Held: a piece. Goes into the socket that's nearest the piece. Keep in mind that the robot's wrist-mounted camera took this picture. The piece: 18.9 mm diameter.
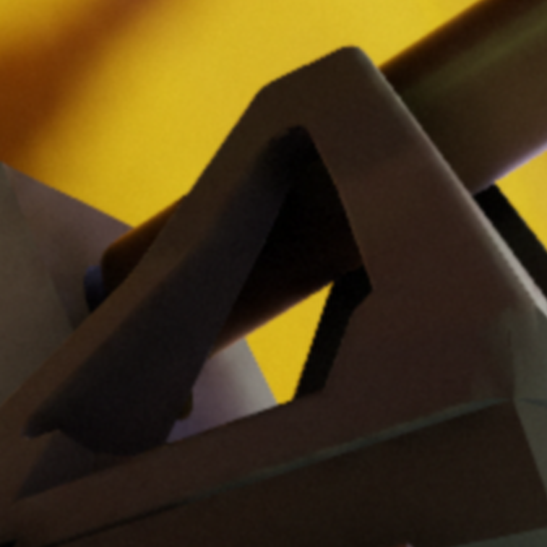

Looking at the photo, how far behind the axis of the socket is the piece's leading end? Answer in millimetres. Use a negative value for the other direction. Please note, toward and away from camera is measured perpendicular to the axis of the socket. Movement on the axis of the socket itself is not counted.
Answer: -2
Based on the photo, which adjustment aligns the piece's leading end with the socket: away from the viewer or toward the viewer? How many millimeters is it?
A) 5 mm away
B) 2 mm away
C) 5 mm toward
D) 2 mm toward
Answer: B
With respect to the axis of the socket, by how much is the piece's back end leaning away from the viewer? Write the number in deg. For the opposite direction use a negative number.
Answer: -2
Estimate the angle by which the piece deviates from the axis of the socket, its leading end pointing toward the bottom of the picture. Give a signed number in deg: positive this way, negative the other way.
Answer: -1
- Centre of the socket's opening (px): x=139, y=340
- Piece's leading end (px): x=142, y=311
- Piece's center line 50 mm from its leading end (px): x=478, y=96
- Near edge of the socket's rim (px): x=112, y=359
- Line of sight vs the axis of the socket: 70°
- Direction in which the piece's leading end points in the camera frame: [-0.80, 0.54, 0.27]
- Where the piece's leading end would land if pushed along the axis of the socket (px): x=122, y=324
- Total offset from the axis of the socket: 4 mm
